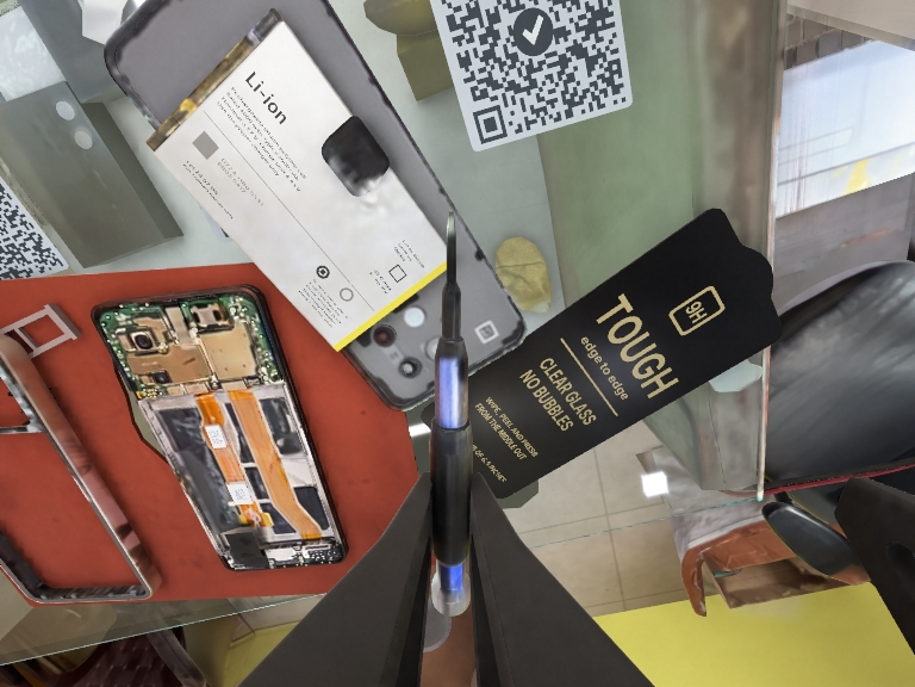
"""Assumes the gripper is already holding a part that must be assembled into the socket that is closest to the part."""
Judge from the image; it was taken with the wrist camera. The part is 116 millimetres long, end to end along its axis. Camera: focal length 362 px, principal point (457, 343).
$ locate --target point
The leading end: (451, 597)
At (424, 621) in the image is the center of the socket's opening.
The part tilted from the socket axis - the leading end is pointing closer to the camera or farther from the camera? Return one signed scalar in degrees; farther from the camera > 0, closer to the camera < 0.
0
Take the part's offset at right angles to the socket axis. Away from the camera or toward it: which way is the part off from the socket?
toward
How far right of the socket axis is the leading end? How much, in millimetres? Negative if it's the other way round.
9
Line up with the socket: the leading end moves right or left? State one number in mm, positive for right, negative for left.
-9
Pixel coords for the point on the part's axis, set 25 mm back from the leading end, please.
(451, 542)
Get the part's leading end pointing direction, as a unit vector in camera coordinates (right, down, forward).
[0.00, 0.92, 0.39]
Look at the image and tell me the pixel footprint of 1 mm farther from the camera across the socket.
3.1
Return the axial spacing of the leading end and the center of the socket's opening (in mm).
21
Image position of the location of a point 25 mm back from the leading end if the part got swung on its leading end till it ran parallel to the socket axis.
(451, 541)
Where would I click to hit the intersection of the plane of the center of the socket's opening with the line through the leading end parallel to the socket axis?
(451, 636)
